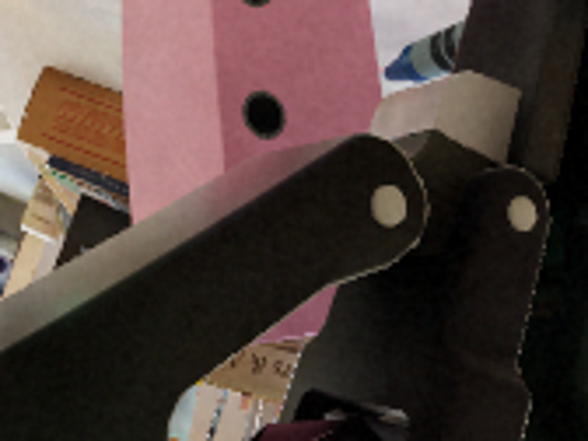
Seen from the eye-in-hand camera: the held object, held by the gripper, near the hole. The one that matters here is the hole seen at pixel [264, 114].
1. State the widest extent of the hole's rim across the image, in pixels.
41
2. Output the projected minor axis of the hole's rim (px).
33
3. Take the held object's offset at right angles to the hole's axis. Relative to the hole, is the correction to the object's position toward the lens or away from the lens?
Toward the lens
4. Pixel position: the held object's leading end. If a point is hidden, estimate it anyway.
(387, 75)
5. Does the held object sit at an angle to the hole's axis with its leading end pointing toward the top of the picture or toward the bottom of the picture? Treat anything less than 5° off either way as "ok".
ok
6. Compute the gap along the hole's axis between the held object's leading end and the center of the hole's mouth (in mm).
29
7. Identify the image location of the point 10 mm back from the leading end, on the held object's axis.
(417, 63)
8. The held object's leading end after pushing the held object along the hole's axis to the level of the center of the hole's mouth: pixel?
(308, 106)
